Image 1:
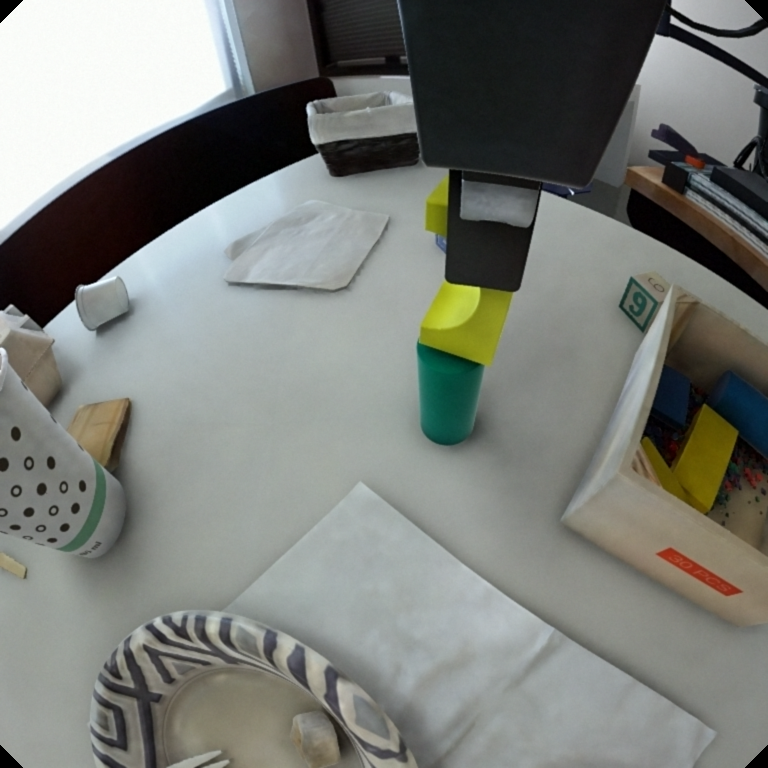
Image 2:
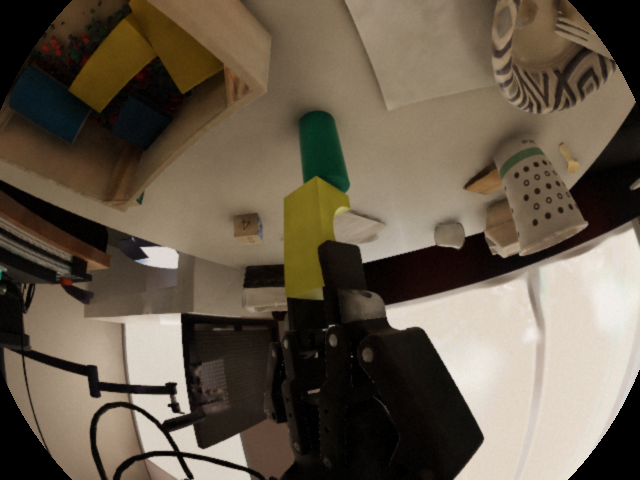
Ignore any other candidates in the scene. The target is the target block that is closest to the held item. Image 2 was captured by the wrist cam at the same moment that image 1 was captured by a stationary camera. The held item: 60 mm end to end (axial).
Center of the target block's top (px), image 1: [452, 345]
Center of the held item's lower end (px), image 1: [465, 329]
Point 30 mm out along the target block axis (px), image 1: [454, 285]
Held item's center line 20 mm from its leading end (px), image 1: [472, 292]
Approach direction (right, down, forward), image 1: [0.11, 0.59, 0.80]
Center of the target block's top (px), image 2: [327, 188]
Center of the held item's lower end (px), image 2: [316, 196]
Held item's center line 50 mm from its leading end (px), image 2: [322, 275]
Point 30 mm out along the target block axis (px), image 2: [334, 233]
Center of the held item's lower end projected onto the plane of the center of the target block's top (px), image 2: [315, 192]
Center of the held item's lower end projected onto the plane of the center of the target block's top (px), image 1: [464, 335]

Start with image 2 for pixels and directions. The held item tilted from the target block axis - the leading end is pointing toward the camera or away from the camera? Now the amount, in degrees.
Away, 4 degrees

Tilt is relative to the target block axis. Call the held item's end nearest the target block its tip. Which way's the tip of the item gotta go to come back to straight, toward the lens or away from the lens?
Toward

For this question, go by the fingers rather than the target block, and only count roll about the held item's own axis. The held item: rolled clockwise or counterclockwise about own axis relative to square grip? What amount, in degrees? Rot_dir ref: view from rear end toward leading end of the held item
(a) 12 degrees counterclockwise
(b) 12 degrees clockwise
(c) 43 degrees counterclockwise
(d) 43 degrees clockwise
b

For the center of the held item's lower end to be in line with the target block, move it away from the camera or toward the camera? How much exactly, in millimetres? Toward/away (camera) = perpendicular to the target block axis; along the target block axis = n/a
Toward, 2 mm

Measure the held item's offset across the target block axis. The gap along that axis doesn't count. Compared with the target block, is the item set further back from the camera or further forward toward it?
Further back

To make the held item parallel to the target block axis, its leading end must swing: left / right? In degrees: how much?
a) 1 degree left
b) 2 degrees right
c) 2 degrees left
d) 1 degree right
c

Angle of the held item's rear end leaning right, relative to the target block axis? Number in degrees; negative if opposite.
-2

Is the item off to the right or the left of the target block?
It's off to the left.

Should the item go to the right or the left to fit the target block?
It should go to the right.

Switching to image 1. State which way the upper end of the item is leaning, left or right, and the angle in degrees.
Right, 4 degrees

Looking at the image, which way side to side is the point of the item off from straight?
Left
